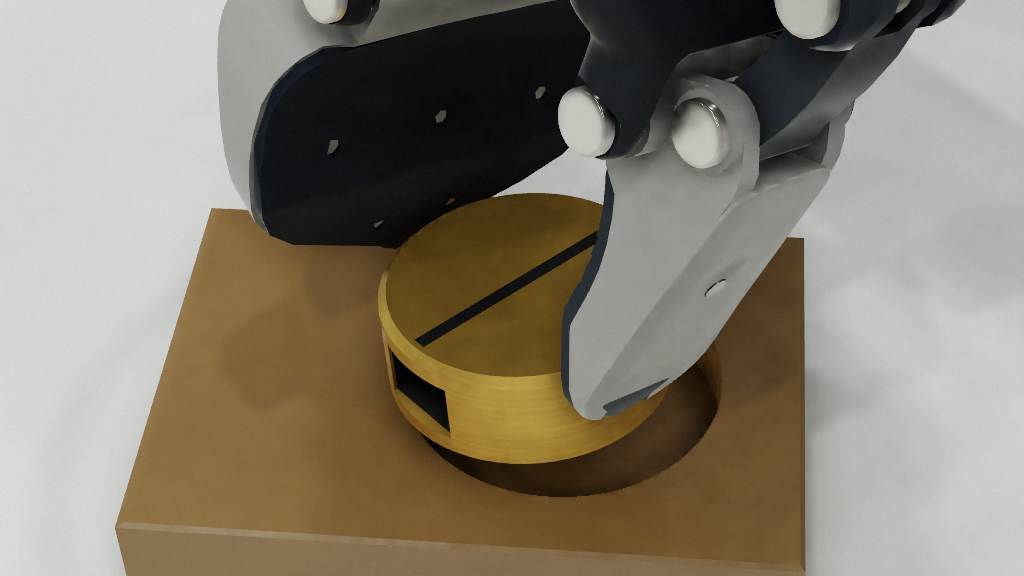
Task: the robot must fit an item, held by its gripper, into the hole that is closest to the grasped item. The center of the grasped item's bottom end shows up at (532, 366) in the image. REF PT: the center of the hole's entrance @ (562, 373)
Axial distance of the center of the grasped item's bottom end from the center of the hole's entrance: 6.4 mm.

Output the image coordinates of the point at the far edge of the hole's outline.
(560, 263)
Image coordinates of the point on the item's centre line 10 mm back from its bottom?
(527, 313)
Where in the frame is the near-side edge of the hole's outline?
(565, 497)
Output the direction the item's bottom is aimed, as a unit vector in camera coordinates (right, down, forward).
[0.07, 0.75, 0.66]
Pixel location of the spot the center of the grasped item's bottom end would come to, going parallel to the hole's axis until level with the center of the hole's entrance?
(532, 397)
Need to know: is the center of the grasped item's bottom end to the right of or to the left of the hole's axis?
left
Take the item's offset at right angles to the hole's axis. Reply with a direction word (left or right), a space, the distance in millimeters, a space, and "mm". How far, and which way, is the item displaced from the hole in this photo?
left 4.3 mm
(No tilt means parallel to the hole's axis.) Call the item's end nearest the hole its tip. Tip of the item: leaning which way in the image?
Right
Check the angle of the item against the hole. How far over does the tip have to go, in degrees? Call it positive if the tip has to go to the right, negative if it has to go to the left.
-3.0°
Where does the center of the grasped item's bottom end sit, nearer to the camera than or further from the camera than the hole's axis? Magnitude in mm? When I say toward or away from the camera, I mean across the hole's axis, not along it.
nearer, 4.5 mm
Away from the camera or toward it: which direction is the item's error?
Toward the camera.
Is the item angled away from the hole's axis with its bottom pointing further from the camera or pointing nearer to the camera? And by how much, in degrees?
nearer, 3.1°
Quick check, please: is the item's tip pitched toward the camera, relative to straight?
Yes
